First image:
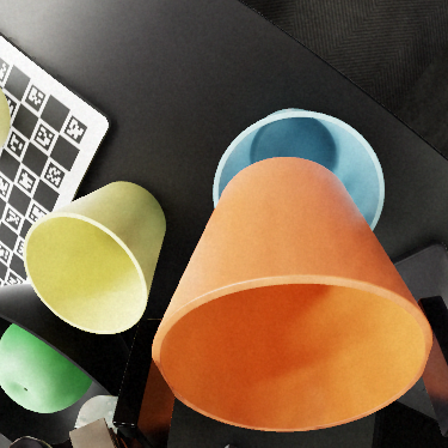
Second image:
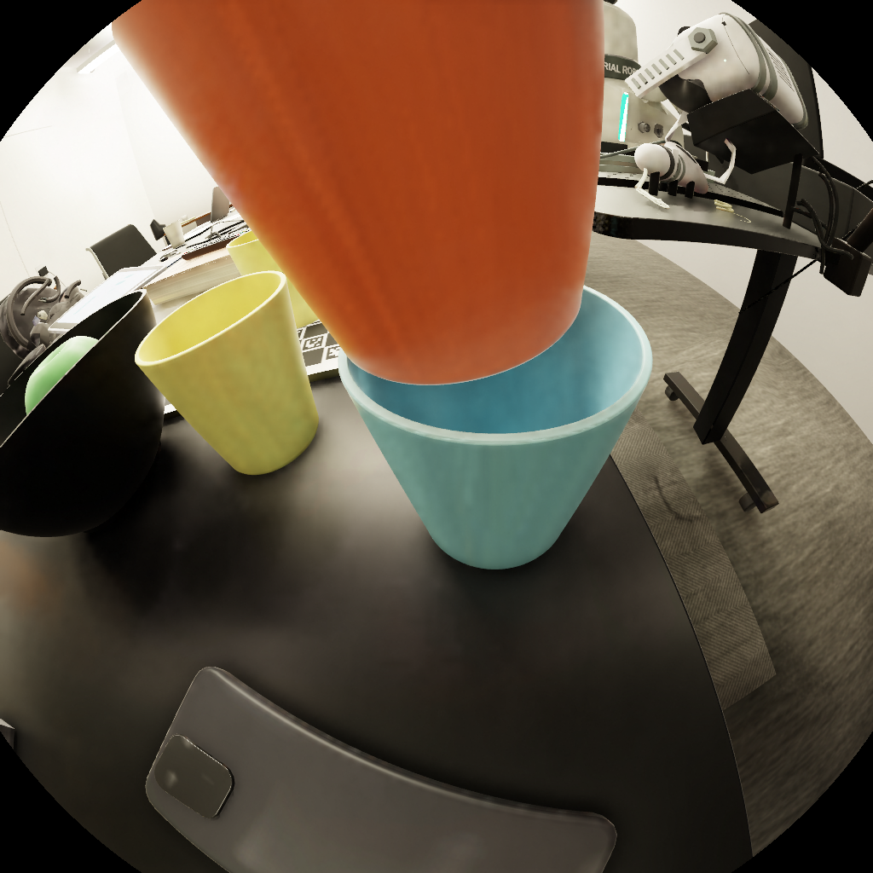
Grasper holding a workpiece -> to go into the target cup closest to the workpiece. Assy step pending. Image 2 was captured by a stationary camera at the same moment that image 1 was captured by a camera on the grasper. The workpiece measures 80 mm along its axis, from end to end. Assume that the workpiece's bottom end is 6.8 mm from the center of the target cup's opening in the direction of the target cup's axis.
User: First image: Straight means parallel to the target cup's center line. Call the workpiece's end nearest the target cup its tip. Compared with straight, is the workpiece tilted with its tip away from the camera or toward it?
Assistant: It's tilted with its tip toward the camera.
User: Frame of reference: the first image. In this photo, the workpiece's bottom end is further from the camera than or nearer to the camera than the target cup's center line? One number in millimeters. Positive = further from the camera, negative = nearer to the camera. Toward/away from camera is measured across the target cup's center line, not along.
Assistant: 5
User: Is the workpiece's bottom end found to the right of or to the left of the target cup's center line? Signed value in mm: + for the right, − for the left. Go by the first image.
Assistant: -7
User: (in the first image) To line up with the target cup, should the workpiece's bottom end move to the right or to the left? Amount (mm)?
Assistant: 7 mm right
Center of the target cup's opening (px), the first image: (300, 198)
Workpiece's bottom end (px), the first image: (284, 215)
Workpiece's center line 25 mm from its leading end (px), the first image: (286, 252)
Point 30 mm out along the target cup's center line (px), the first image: (304, 227)
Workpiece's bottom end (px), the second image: (457, 301)
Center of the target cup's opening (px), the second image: (494, 324)
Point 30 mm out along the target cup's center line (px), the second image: (488, 204)
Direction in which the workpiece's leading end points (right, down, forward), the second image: [0.24, 0.57, 0.79]
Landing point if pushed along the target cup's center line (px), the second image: (459, 325)
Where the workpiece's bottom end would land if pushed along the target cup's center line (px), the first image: (284, 209)
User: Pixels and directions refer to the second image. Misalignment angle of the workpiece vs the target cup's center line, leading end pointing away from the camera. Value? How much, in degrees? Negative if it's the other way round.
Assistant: 8
